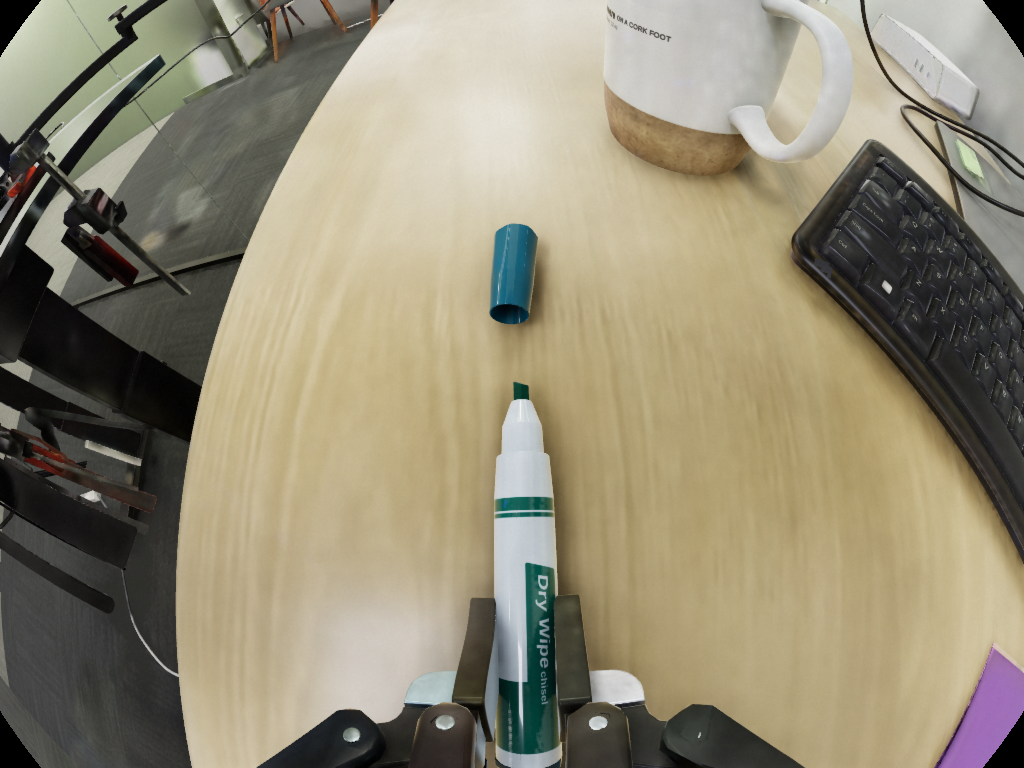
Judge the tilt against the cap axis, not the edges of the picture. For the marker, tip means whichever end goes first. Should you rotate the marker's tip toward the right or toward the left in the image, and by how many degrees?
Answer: Toward the right, 5.1°
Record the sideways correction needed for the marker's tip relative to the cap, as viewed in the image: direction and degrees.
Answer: Right, 5.1°
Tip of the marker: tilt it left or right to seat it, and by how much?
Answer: Right by 5.1°
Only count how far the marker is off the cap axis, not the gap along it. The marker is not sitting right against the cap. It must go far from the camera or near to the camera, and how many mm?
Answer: Far from the camera, by 2.1 mm.
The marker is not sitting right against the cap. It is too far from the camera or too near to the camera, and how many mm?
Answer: Too near to the camera, by 2.1 mm.
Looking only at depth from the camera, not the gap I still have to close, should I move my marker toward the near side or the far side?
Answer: Toward the far side.
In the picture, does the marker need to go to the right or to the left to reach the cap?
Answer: It needs to go to the left.
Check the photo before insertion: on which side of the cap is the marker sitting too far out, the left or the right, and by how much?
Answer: The right, 5.0 mm
